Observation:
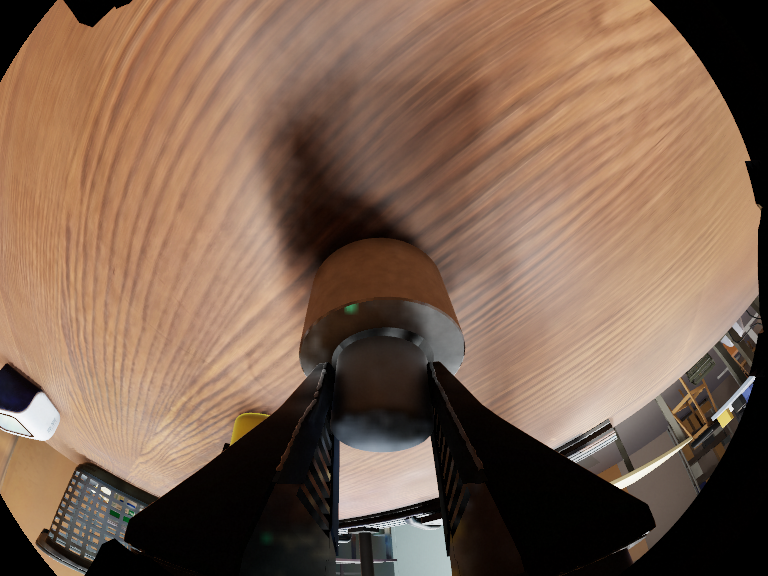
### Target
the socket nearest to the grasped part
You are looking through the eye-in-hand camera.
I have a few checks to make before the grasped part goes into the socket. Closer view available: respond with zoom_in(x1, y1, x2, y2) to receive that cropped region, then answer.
zoom_in(280, 290, 470, 480)
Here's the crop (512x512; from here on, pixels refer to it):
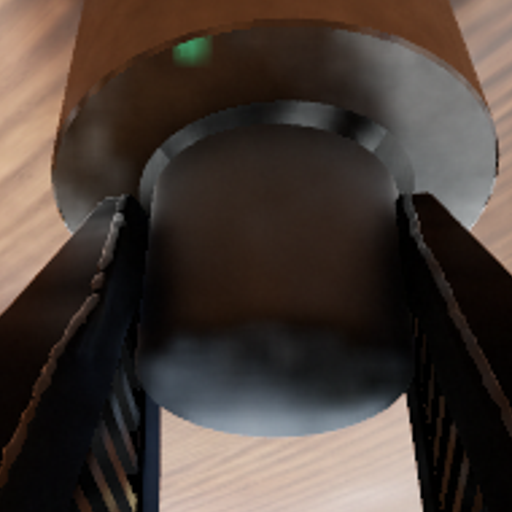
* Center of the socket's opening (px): [277, 200]
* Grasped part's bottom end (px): [275, 210]
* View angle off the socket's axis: 51°
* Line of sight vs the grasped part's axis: 51°
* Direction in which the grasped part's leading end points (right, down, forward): [0.00, -0.58, 0.81]
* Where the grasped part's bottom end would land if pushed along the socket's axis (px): [274, 199]
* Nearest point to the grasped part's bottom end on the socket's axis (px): [278, 211]

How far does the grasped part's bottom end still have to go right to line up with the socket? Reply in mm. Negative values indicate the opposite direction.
0.4

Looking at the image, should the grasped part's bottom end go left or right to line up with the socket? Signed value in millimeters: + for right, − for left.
0.4

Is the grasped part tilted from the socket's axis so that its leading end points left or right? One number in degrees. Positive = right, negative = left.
3

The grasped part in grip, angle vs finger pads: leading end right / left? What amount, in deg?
0°
